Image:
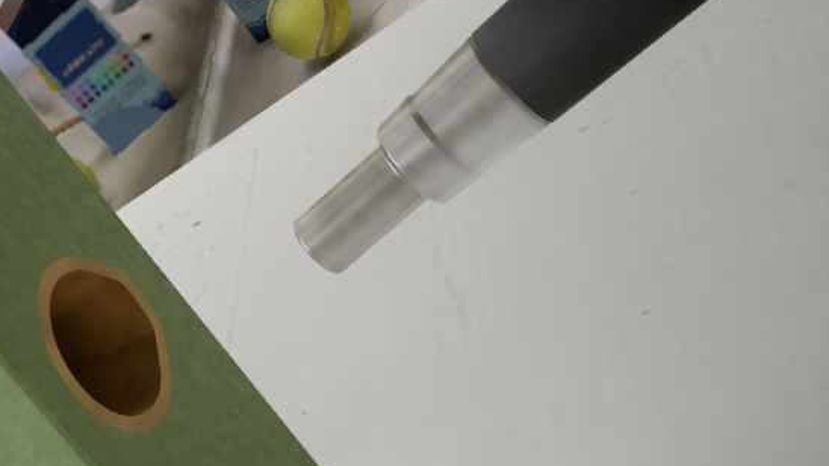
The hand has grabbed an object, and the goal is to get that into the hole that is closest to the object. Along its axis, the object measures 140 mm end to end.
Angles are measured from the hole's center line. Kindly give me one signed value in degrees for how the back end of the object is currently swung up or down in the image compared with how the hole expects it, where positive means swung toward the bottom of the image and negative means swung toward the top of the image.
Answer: -12°

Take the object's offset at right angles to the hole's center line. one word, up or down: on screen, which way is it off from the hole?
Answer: down

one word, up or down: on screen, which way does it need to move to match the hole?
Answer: up

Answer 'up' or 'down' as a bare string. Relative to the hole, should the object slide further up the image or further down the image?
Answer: up

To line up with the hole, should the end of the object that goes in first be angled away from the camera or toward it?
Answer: away

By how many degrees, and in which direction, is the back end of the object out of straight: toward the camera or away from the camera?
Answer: 7°, away from the camera

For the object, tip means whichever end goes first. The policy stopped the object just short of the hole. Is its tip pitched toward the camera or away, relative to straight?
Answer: Its tip is pitched toward the camera.

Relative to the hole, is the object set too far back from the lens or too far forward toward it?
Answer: Too far back from the lens, 1.3 mm.

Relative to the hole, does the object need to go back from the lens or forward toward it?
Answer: Forward toward the lens, 1.3 mm.
